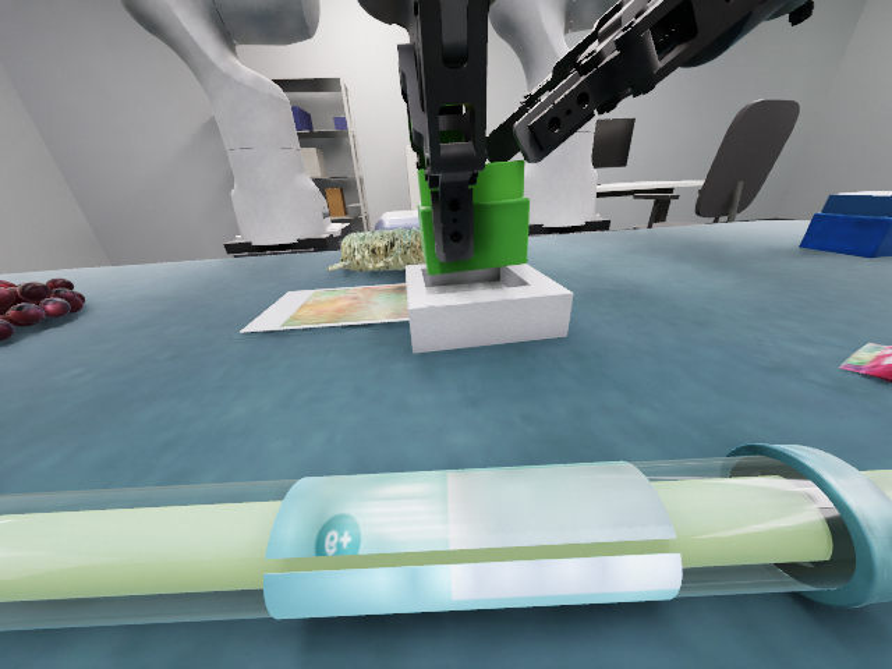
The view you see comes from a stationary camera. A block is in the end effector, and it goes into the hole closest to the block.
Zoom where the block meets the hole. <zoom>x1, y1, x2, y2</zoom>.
<zoom>380, 170, 580, 370</zoom>
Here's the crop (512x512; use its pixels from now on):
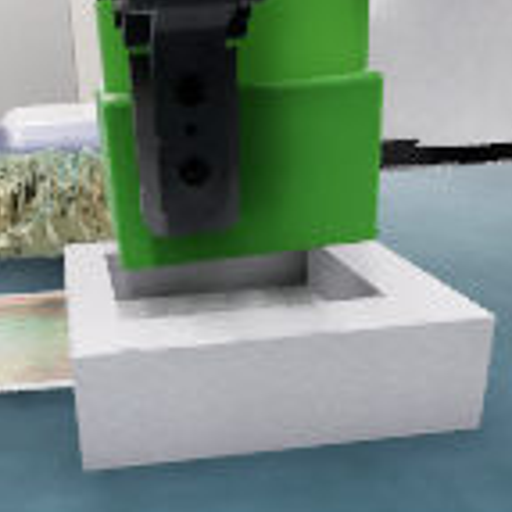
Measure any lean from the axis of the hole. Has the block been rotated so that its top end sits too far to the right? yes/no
no
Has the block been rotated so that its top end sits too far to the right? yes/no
no
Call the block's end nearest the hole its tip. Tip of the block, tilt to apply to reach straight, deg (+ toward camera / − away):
2°
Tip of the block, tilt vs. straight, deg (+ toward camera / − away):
-2°
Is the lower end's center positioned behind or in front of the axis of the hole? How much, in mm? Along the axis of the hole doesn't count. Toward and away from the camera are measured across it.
Hard to tell from this view: probably between 8 mm in front and 7 mm behind. A closer look or another angle would help.
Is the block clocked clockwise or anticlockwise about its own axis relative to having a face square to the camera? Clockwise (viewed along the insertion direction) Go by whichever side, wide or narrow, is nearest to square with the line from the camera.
anticlockwise
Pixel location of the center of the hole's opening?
[228, 272]
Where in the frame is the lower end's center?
[227, 224]
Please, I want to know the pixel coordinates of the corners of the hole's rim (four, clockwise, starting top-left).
[103, 253], [308, 236], [387, 296], [120, 321]
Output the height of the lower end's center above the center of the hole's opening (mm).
12
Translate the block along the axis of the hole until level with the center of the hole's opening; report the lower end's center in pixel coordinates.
[228, 268]
